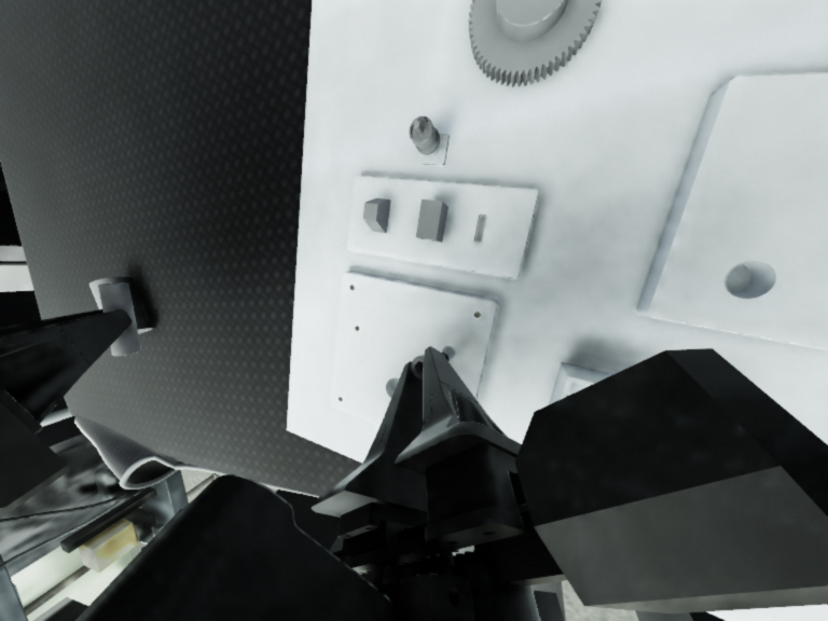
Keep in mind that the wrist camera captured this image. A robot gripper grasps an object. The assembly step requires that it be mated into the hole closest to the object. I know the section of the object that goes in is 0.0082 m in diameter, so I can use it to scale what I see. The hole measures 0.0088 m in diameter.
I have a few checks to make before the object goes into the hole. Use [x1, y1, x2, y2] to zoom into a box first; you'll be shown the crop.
[380, 290, 490, 400]
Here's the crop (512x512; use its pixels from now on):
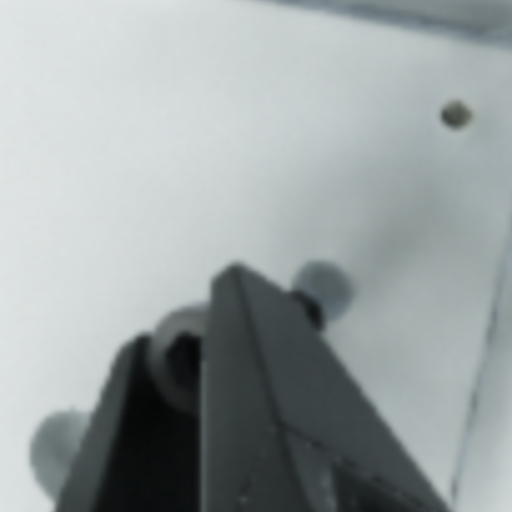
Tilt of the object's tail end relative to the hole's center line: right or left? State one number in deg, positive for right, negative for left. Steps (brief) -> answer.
Leading end at x=298, y=319
20 mm back along its center line: x=225, y=348
If it were straight, that would be at x=261, y=372
The difference has a component of 38.5 px left
At about 7.9 px/mm, that's 38.5 / 7.9 = 4.9 mm
Its tail end leans asin(4.9 / 20) = 14° that way, so its leading end points right
Answer: -14
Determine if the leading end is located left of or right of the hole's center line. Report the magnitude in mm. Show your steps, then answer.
Leading end at x=298, y=319, hole at x=321, y=291
Gap along the axis ≈ 7.1 mm
Pushed straight in, it lands at x=309, y=303
Its miss has a component of 12.3 px left
Scale that way ≈ 6.96 px/mm
Offset = 12.3 / 6.96 = 1.8 mm
Answer: 1.8 mm left
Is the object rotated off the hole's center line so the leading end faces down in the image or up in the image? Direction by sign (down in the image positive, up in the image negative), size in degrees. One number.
6
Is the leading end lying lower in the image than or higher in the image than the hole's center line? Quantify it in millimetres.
2.0 mm lower
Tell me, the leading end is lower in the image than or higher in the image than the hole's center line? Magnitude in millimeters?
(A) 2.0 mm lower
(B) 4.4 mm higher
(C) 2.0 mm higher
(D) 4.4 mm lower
A
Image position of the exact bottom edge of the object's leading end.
x=296, y=349
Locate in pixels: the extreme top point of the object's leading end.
x=300, y=289
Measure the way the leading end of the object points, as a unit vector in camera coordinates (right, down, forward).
[0.55, -0.03, 0.84]
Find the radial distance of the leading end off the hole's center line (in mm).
2.6
